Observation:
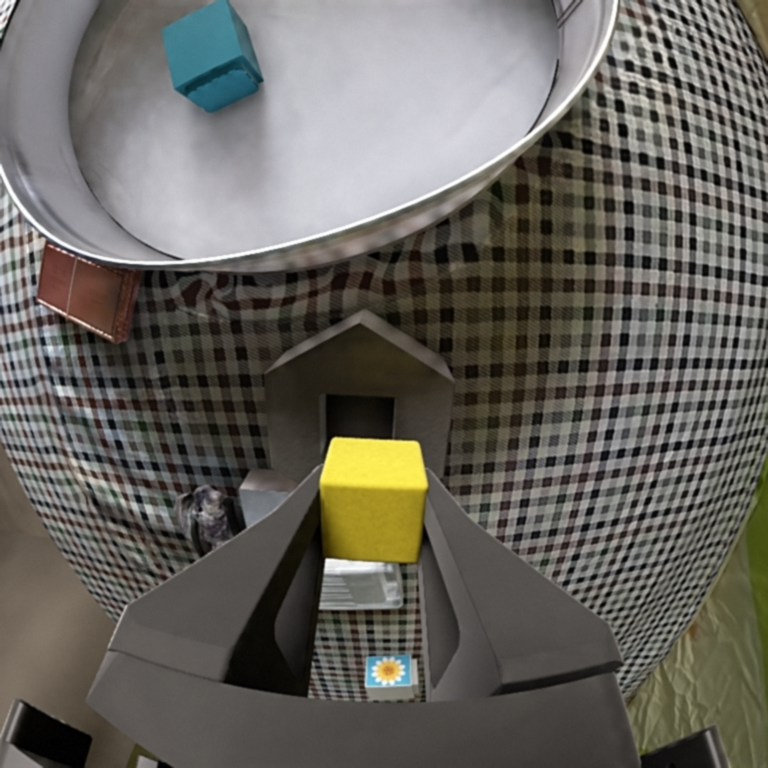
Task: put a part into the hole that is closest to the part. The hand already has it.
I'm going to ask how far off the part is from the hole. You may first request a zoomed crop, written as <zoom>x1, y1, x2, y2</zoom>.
<zoom>250, 350, 500, 600</zoom>
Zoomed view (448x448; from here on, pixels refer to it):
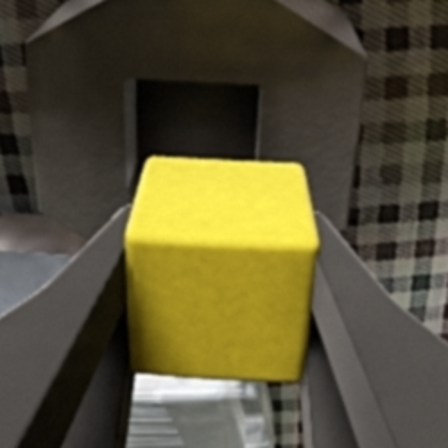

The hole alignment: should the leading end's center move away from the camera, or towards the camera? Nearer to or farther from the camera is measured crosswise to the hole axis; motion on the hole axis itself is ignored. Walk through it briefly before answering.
Leading end at (222, 225), hole at (191, 143)
Gap along the axis ≈ 34.8 mm
Pushed straight in, it lands at (227, 140)
Its miss has a component of 6.8 px towards the camera
Scale that way ≈ 3.94 px/mm
Offset = 6.8 / 3.94 = 1.7 mm
So: Away

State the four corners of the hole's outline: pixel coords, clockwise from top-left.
(123, 78), (262, 84), (255, 203), (127, 196)

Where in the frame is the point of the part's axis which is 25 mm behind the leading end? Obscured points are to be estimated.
(217, 309)

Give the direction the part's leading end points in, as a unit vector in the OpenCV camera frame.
[0.01, -0.28, 0.96]

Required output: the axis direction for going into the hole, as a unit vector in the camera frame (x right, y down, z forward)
[0.01, -0.33, 0.94]
